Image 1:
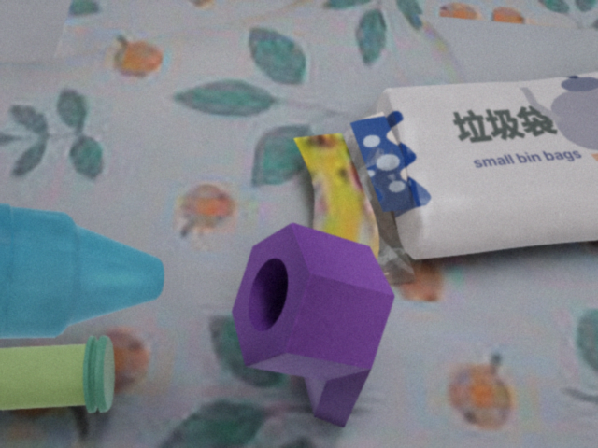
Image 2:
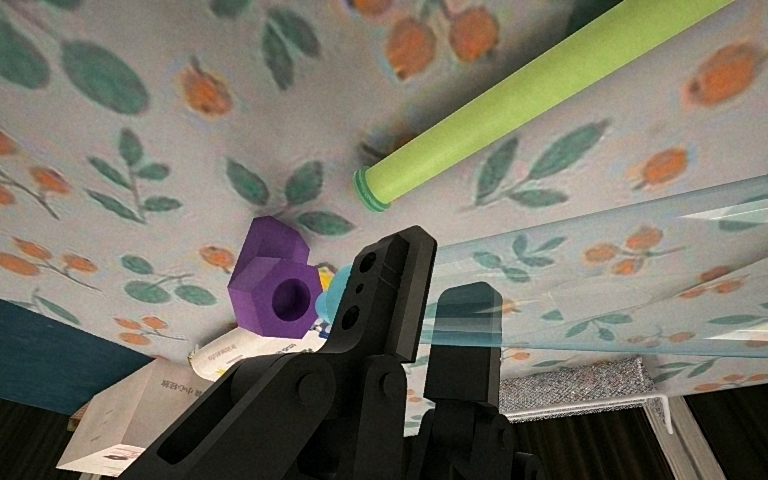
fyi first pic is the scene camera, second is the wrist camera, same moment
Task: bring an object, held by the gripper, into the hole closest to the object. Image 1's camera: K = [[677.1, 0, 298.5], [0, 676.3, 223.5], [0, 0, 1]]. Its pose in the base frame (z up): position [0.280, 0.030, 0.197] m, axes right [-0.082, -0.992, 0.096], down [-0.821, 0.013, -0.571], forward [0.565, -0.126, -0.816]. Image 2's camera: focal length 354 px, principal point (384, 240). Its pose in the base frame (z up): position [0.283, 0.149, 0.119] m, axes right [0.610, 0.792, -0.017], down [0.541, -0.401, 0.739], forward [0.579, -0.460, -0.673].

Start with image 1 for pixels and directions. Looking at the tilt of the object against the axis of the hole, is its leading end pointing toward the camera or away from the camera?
Toward

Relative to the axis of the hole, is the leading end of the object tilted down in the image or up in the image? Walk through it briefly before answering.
Leading end at (158, 278)
30 mm back along its center line: (41, 273)
If it were straight, that would be at (45, 252)
The difference has a component of 21.6 px down in the image
At about 4.07 px/mm, that's 21.6 / 4.07 = 5.3 mm
Its rear end leans asin(5.3 / 30) = 10° that way, so its leading end points up in the image
Final answer: Up

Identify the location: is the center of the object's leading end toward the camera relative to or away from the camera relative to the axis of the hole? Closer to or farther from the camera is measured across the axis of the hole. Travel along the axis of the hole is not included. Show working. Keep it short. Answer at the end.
Image 1: leading end at (158, 278), hole at (267, 294)
Image 2: leading end at (325, 305), hole at (292, 299)
Let g be the gap along the axis, d the offset away from image 1's camera, and s the offset downward in image 1
s ≈ 2.8 mm
In image 1 it looks 29.5 mm out along the axis: 0.88 g + 0.48 d = 29.5
In image 2 it looks -0.7 mm across the axis (down is positive): -0.68 d - 0.74 s = -0.7
Solving: g = 34.6 mm, d = -2.0 mm
Final answer: Toward

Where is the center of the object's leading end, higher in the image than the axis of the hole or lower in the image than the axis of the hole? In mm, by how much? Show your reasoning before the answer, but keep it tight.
Leading end at (158, 278), hole at (267, 294)
Gap along the axis ≈ 34.7 mm
Pushed straight in, it lands at (268, 304)
Its miss has a component of 9.4 px down in the image
Scale that way ≈ 3.39 px/mm
Offset = 9.4 / 3.39 = 2.8 mm
Final answer: Lower, 2.8 mm
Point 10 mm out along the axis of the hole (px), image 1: (238, 287)
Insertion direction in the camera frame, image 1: [0.83, 0.26, 0.49]
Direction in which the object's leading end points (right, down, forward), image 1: [0.88, 0.08, 0.47]
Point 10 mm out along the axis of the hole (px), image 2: (302, 302)
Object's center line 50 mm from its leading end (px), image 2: (403, 298)
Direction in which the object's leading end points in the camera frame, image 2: [-0.65, 0.19, 0.73]
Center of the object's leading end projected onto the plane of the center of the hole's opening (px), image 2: (286, 297)

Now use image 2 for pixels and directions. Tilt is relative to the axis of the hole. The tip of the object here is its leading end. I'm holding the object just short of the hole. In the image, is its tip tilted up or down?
Down
